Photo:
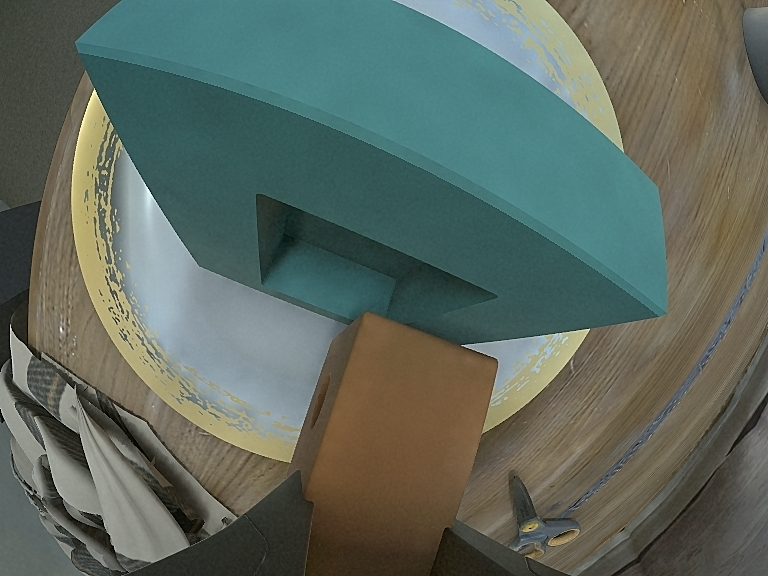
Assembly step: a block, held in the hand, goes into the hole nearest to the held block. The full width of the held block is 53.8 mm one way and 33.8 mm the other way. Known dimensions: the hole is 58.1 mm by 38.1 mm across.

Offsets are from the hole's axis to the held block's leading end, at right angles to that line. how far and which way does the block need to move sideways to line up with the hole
17.6 mm left

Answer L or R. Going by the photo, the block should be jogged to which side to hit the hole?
L

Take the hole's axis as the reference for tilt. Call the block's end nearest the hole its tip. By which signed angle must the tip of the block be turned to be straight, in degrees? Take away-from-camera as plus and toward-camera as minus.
-3°

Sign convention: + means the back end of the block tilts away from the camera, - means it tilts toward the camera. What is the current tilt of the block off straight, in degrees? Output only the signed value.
-3

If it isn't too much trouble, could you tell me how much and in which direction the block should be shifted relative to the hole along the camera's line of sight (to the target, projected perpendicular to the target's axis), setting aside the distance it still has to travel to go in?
27.9 mm toward the camera
